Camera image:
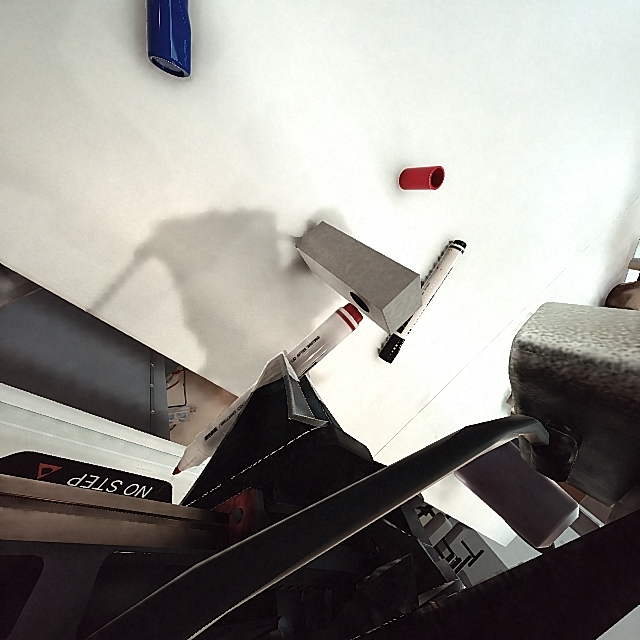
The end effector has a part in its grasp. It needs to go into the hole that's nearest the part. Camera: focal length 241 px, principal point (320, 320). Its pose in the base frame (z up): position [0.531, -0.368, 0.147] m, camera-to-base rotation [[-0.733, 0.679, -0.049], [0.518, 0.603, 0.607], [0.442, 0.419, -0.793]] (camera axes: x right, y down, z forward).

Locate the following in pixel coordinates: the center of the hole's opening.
(359, 302)
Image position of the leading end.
(356, 310)
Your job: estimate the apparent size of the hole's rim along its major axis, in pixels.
28 px
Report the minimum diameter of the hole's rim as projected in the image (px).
6 px
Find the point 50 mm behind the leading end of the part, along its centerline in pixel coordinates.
(290, 369)
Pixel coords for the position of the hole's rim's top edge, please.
(349, 292)
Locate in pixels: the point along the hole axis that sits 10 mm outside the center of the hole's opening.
(346, 313)
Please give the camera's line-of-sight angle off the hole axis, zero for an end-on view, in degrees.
78°
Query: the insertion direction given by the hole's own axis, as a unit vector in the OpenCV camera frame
[0.73, -0.68, 0.05]
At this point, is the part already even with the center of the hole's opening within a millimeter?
no
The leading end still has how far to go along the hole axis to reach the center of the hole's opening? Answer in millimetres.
5.0 mm
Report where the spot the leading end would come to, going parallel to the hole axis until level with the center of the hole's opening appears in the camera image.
(363, 304)
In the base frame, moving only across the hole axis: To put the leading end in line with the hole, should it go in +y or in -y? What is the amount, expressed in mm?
-y, 0.2 mm
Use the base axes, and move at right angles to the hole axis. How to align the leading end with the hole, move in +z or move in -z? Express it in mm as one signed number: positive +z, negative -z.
-3.4
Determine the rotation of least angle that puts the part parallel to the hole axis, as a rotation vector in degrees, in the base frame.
[0, -1, 0]
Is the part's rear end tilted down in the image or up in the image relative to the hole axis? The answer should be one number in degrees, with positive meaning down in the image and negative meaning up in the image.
-1
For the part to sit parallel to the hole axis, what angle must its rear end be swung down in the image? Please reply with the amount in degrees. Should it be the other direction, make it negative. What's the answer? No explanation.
1
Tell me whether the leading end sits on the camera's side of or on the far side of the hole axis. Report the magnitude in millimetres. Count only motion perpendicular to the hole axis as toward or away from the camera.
Can't tell exactly from this view: probably between 8.0 mm to the camera's side and 4.0 mm to the far side. I'd look again from closer, or from another side.
